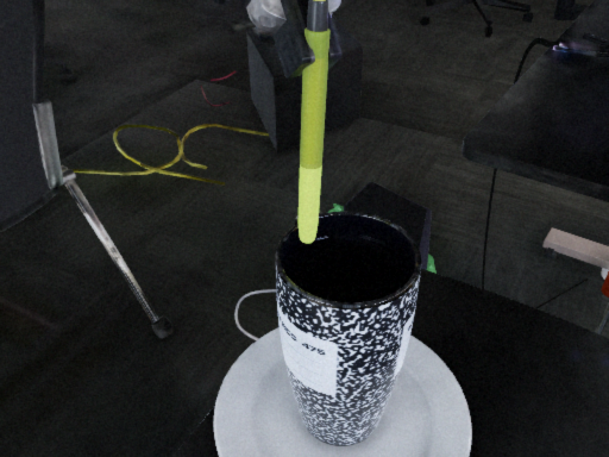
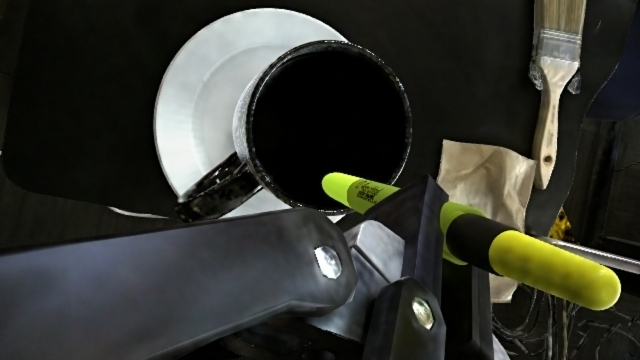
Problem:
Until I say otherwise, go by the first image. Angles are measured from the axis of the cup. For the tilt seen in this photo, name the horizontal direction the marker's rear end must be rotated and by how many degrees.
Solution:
Left, 2°
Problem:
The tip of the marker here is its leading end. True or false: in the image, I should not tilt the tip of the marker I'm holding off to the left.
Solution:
True
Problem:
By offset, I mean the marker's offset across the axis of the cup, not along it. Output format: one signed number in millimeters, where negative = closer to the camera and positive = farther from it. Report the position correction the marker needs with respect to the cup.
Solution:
-8.2
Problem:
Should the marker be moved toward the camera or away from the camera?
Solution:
toward the camera
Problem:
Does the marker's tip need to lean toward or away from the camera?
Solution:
It needs to lean away from the camera.
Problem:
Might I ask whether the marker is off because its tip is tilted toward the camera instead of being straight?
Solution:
Yes
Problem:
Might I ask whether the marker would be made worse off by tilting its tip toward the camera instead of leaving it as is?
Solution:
Yes
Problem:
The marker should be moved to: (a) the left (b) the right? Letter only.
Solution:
b
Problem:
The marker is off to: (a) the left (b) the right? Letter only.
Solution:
a
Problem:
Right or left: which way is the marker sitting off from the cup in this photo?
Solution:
left
